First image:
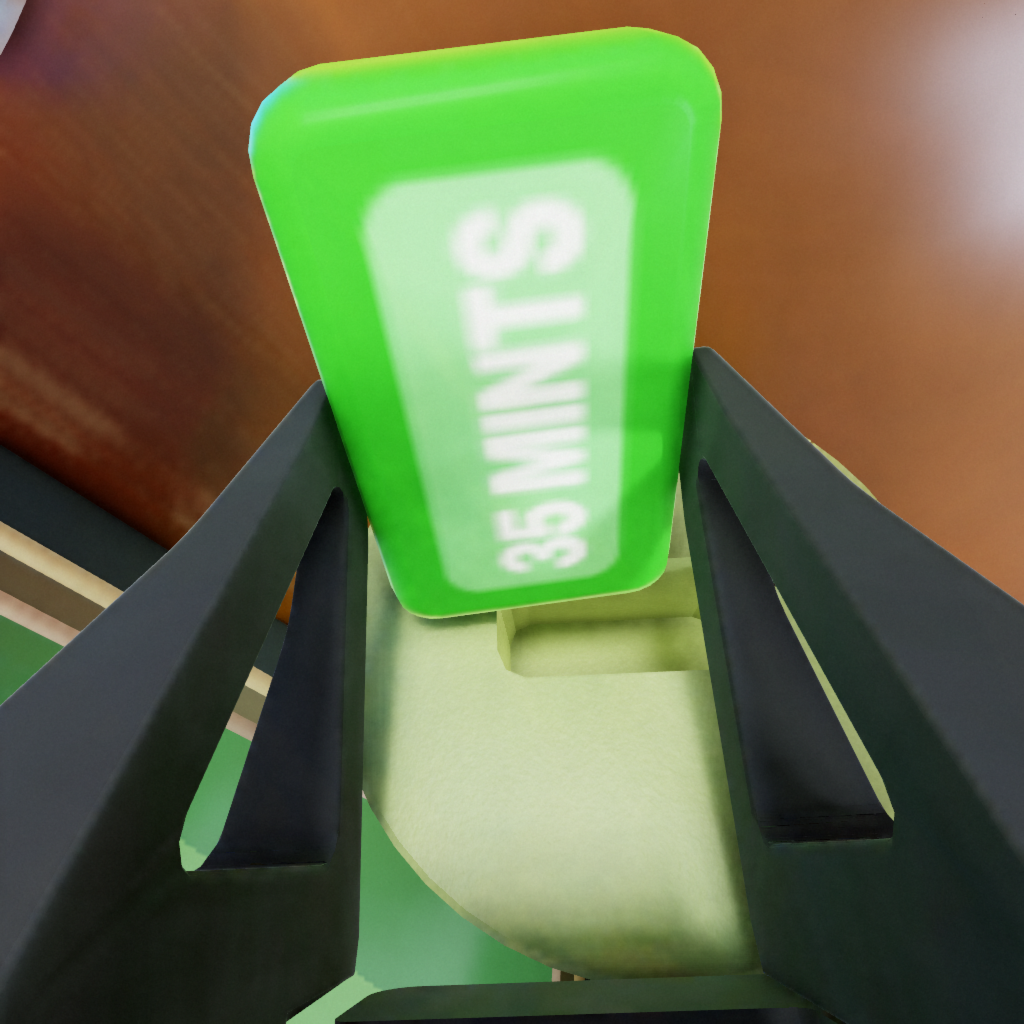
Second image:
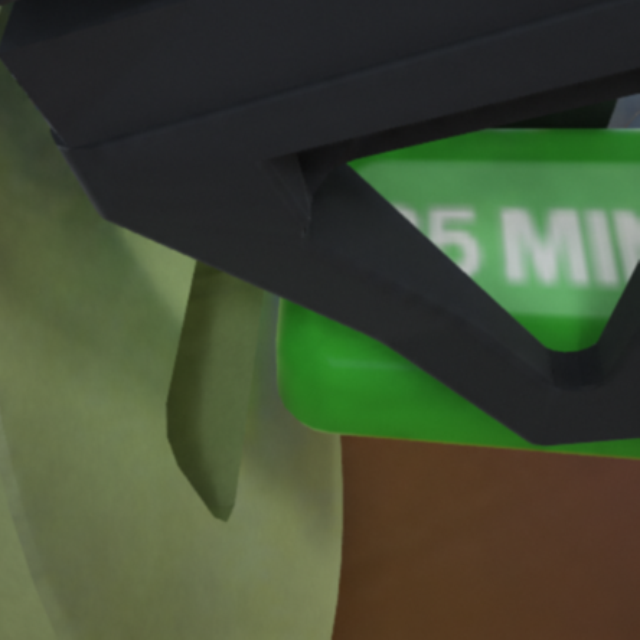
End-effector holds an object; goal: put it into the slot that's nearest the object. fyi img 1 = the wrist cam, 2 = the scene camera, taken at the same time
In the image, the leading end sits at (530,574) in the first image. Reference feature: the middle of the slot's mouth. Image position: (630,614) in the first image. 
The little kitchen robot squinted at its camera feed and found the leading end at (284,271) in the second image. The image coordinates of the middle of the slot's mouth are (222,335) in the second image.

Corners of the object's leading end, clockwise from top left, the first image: (418,557), (630,528), (653,594), (417,627)
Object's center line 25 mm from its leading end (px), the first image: (519,472)
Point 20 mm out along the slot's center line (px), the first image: (642,573)
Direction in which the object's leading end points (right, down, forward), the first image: [0.09, 0.74, 0.67]
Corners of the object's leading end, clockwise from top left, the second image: (293,135), (293,209), (275,419), (273,351)
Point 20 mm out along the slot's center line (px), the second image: (366,312)
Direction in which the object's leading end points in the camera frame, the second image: [-0.97, -0.05, 0.26]
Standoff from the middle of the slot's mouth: 4.9 mm
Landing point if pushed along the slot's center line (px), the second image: (254,276)
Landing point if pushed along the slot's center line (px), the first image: (531,584)

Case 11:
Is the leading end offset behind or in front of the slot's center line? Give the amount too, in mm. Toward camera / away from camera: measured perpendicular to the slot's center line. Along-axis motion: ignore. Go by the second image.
18.3 mm behind

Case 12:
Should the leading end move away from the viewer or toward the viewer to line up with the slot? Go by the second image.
Toward

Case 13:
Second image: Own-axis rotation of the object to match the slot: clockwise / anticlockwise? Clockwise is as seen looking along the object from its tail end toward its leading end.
Clockwise

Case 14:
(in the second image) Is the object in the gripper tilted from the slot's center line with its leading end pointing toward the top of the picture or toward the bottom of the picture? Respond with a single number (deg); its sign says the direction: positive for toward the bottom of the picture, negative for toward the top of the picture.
-13

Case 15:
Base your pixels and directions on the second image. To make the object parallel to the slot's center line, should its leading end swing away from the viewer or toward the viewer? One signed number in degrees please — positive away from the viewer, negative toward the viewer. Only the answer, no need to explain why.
14
